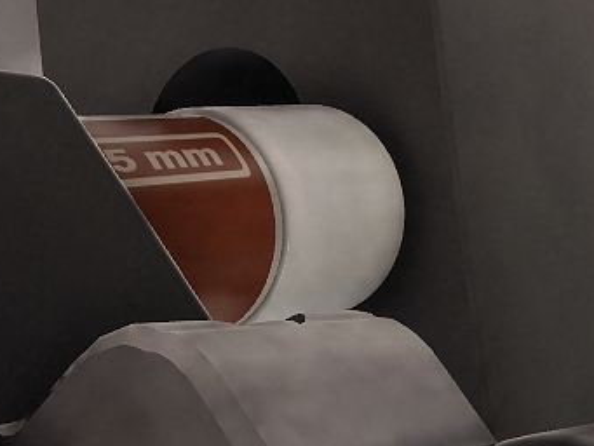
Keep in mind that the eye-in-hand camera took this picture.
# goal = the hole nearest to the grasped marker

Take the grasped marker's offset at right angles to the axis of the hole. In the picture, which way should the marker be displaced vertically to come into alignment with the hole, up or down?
Up

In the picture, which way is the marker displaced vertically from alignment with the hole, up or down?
Down

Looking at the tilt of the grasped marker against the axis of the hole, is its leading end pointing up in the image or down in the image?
up

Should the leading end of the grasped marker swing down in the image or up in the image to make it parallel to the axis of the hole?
down

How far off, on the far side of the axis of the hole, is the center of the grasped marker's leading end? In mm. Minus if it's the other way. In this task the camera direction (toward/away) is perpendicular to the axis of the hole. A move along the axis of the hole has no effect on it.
-11

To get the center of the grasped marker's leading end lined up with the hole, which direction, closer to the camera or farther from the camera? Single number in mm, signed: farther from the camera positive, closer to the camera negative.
11

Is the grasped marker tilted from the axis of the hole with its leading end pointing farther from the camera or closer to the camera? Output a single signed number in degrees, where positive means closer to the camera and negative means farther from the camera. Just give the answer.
-1
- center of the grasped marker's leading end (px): [316, 209]
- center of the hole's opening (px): [223, 151]
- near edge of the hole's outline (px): [308, 152]
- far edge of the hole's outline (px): [145, 150]
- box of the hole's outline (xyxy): [145, 47, 308, 256]
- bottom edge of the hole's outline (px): [220, 256]
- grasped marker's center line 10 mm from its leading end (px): [247, 218]
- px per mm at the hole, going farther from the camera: 8.5
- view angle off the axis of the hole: 39°
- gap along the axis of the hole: 1 mm
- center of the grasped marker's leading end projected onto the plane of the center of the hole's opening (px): [323, 209]
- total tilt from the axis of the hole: 4°
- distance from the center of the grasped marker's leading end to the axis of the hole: 12 mm
